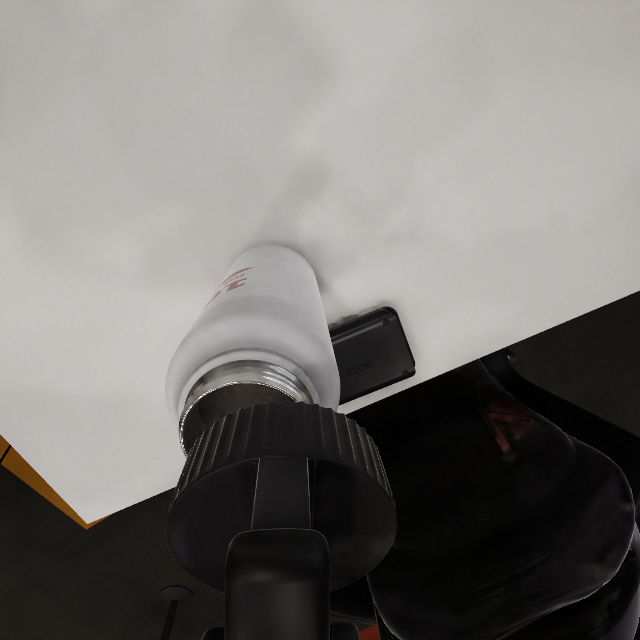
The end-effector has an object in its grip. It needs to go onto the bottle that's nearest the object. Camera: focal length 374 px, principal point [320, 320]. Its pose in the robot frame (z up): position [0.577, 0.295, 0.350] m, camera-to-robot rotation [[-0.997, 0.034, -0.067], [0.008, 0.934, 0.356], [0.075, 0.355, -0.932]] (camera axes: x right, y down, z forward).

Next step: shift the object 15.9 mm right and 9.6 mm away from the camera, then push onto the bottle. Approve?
Not yet. That move goes the wrong way. Swing the object's back end 6 degrees towards the camera, pivoting on its leading end. Shift the object 15.9 mm left and 9.6 mm away from the camera. Then guide it straight on.

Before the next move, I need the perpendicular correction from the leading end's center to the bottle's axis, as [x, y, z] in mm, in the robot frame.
[17.1, 7.4, 0.0]

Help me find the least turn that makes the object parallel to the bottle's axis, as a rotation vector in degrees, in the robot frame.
[6, -1, 0]

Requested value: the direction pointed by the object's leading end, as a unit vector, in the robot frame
[-0.01, -0.11, -0.99]

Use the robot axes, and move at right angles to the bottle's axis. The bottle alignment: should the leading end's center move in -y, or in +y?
+y

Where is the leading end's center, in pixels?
[285, 476]

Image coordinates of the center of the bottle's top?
[247, 438]

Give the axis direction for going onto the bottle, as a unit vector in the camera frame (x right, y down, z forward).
[-0.07, -0.35, 0.93]

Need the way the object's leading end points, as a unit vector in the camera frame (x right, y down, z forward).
[-0.06, -0.46, 0.89]

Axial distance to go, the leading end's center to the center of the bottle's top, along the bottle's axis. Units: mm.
30.8 mm

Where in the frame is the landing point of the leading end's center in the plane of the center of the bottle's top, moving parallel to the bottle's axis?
[286, 422]

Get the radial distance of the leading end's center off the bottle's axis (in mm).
18.6 mm
